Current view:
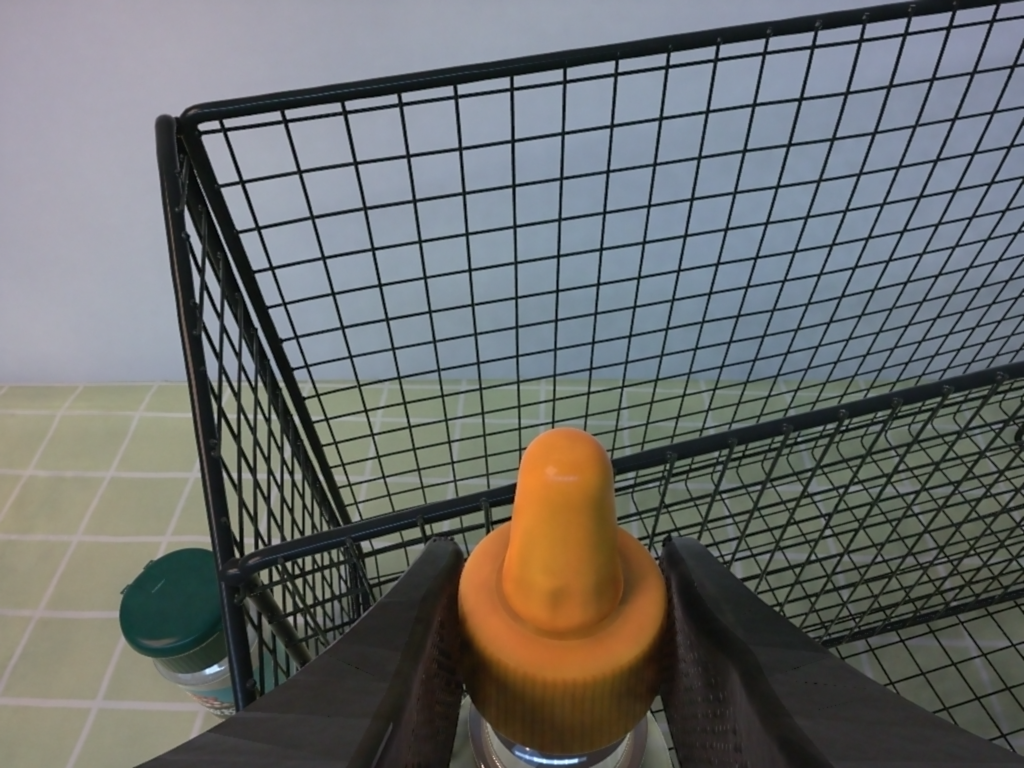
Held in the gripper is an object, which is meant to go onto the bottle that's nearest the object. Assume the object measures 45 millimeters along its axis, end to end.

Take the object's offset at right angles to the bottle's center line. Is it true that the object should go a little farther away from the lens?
No
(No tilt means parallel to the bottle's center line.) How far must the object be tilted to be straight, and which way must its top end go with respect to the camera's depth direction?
13 degrees, top end toward the camera
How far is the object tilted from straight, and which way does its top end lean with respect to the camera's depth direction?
13 degrees, top end away from the camera
